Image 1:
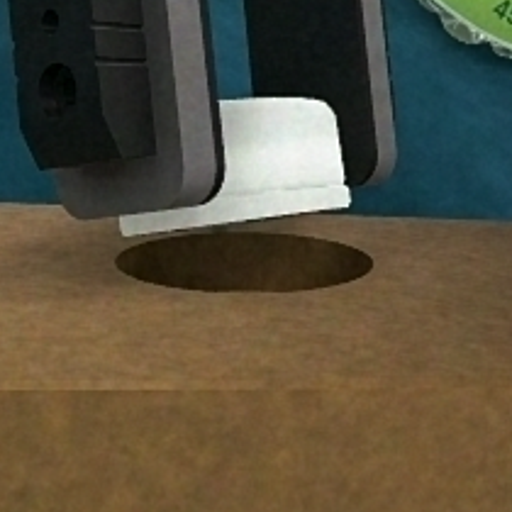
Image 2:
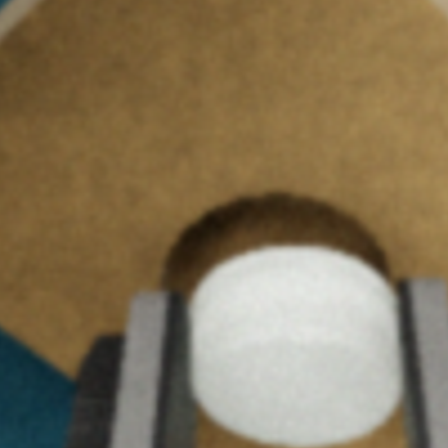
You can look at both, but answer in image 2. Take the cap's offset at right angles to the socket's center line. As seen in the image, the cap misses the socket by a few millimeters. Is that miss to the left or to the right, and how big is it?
To the right, 3 mm

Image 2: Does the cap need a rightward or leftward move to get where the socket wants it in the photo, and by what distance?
Leftward, 3 mm

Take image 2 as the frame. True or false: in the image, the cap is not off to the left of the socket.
True

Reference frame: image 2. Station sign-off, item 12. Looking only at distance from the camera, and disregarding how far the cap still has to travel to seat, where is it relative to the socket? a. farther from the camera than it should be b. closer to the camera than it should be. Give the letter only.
b

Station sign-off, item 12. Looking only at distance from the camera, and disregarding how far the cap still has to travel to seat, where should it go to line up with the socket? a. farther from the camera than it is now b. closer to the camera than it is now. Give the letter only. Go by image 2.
a

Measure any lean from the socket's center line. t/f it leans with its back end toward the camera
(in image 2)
false
